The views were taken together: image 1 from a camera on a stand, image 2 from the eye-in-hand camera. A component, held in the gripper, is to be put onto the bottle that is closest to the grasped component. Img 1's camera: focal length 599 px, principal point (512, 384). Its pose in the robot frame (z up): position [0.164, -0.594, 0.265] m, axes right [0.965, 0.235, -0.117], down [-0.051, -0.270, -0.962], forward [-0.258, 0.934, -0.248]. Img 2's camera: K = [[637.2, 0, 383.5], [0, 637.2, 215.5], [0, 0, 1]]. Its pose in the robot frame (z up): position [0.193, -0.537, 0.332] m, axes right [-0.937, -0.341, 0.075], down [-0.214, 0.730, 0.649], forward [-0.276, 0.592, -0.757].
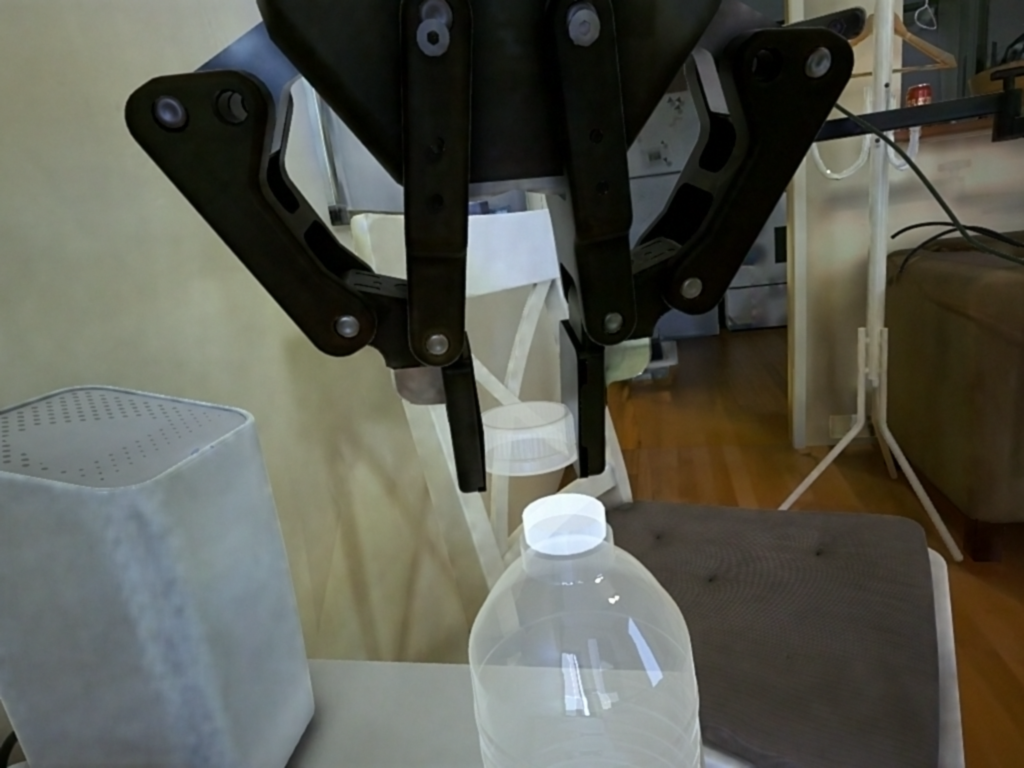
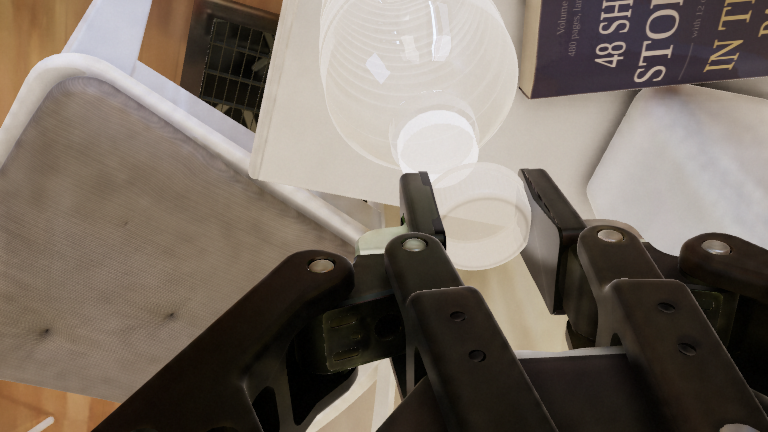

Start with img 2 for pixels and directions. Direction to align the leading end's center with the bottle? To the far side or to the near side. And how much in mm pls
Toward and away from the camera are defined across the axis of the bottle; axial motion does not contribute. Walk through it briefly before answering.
Img 2: leading end at (473, 205), bottle at (439, 157)
Img 1: leading end at (528, 455), bottle at (563, 511)
Let g be the gap along the axis, d the offset away from img 2's camera, and s the offset to the right in img 2
s ≈ 5.5 mm
In img 2 it looks 14.2 mm out along the axis: 0.59 g + 0.8 d - 0.02 s = 14.2
In img 1 it looks 15.3 mm out along the axis: 0.89 g + 0.41 d - 0.18 s = 15.3
Solving: g = 15.2 mm, d = 6.6 mm
Answer: Near side, 6.6 mm
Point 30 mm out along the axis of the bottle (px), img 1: (551, 403)
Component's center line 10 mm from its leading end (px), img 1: (524, 419)
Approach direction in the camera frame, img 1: [0.12, 0.96, 0.25]
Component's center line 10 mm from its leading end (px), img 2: (480, 230)
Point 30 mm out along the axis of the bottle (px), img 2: (456, 230)
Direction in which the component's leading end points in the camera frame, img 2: [-0.06, -0.65, 0.75]
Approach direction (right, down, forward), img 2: [-0.08, -0.65, 0.76]
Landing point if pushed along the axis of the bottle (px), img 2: (463, 170)
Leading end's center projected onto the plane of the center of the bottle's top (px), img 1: (534, 507)
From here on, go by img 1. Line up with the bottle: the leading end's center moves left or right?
Right
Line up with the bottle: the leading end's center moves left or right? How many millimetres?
Right, 7.6 mm
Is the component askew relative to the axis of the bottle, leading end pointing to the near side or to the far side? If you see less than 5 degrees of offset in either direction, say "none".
none
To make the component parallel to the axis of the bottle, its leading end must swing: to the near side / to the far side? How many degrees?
0 degrees
